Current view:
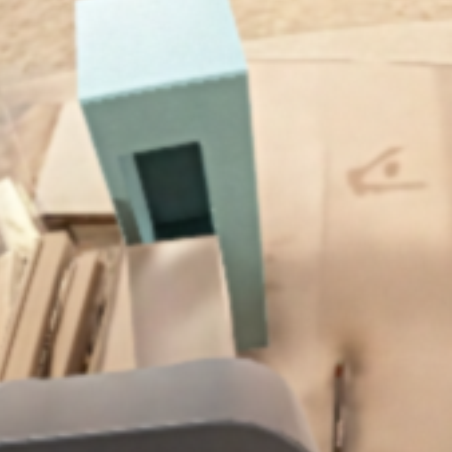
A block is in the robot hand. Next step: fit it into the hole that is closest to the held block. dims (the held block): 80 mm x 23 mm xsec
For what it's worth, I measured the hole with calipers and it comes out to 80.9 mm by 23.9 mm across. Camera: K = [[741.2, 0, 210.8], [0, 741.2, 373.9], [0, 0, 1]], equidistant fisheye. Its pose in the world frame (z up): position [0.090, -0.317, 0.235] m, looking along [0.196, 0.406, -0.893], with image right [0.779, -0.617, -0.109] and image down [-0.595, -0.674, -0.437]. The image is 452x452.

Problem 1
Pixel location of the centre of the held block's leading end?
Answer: [186, 279]
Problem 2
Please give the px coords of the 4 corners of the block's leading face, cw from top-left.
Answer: [125, 246], [217, 235], [229, 303], [165, 310]
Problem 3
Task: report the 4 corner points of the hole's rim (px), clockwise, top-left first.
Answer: [116, 156], [200, 140], [225, 294], [161, 305]
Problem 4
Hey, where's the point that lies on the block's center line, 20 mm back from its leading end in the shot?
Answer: [192, 344]
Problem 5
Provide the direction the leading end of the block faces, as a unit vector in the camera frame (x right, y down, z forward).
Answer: [-0.10, -0.99, 0.12]
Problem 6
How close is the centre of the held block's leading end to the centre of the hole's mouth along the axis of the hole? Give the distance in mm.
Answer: 21.7 mm
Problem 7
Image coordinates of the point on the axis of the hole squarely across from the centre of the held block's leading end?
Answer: [186, 288]
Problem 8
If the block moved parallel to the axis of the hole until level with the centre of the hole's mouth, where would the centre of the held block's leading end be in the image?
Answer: [178, 223]
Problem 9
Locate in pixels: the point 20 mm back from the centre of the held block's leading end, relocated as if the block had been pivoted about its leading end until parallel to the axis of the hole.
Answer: [194, 336]
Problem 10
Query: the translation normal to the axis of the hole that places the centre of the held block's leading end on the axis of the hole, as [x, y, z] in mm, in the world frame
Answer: [-0.6, 0.4, -5.1]
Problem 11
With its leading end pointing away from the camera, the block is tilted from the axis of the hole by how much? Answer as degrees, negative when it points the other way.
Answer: -20
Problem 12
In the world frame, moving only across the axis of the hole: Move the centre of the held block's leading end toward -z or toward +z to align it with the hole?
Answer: -z
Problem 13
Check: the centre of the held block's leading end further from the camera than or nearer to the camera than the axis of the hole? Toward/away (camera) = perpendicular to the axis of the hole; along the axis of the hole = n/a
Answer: Nearer
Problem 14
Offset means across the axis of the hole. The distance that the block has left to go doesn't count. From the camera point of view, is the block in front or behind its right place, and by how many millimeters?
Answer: In front, 5.2 mm
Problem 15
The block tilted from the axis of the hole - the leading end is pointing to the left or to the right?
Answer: Right
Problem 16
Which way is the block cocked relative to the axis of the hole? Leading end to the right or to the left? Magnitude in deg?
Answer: Right, 3°
